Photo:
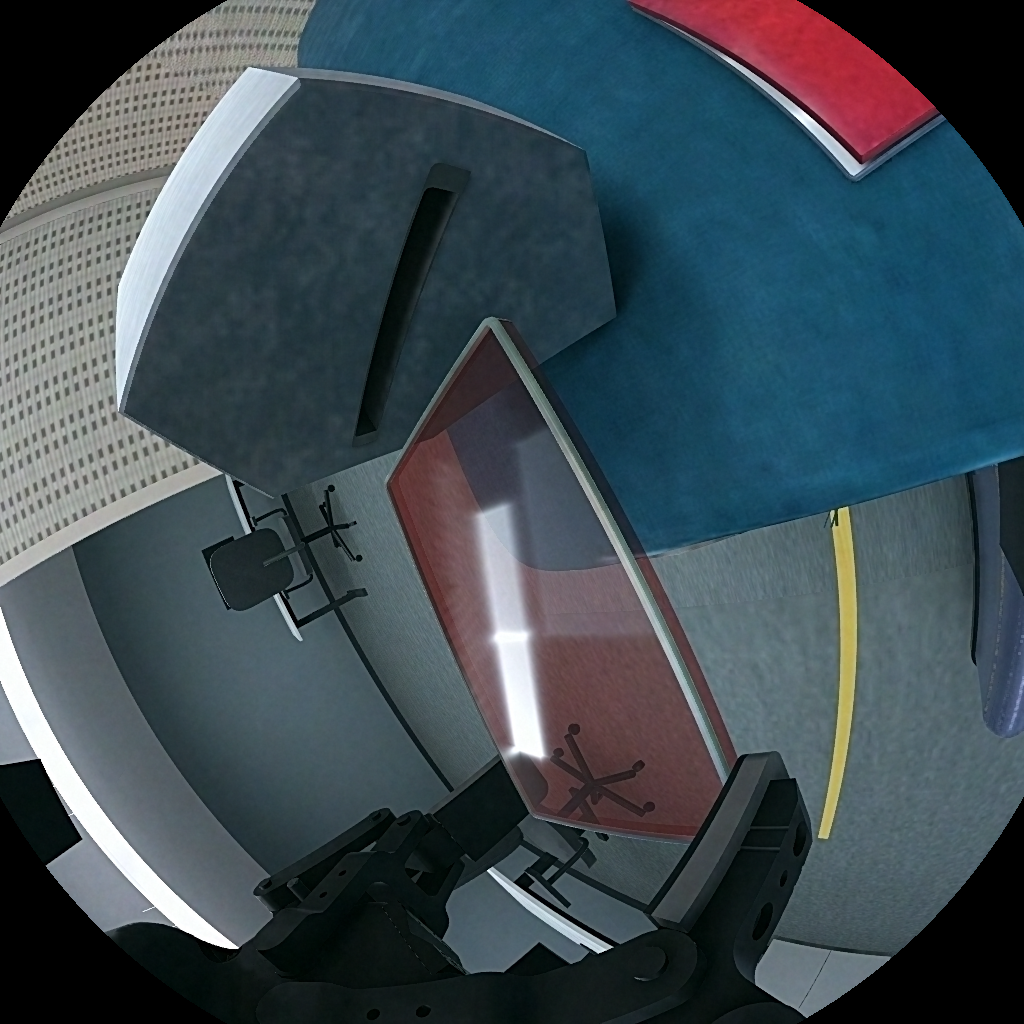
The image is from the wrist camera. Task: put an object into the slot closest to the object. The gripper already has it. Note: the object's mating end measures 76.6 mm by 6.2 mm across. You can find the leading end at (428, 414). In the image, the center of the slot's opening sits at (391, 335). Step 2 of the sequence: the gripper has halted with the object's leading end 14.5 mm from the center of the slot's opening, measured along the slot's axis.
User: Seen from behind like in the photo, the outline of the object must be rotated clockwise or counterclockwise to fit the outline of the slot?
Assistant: counterclockwise
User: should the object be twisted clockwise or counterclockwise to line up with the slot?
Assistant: counterclockwise
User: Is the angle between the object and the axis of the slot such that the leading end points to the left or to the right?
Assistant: right
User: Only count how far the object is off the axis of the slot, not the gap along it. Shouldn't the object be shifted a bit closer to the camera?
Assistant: Yes
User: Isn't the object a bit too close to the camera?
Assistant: No
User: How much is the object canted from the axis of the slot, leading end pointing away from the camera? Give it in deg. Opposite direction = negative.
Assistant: 2
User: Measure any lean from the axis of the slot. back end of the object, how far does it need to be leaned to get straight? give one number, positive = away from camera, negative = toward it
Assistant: +2°
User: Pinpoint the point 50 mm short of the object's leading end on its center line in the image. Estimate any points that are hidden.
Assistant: (504, 584)
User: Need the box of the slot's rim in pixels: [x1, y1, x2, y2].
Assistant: [354, 186, 460, 437]
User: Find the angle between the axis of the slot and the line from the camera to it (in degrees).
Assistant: 50 degrees
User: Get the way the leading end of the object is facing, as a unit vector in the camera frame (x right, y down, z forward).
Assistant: [-0.42, -0.88, 0.21]
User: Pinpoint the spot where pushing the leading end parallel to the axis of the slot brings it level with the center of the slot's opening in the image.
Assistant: (403, 379)
